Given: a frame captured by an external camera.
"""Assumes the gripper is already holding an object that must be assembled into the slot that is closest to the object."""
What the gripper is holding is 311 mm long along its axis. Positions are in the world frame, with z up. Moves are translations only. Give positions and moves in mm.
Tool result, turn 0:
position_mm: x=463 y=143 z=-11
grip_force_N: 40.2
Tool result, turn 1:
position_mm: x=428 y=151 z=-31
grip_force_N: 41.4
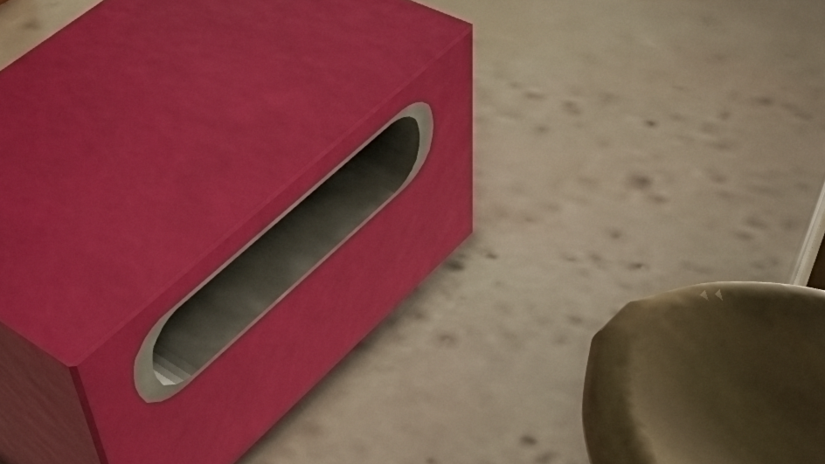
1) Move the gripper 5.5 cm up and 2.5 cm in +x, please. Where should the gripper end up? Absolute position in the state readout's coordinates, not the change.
x=453 y=151 z=24
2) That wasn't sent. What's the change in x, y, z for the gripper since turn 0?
x=-35 y=8 z=-20
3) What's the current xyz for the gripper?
x=428 y=151 z=-31
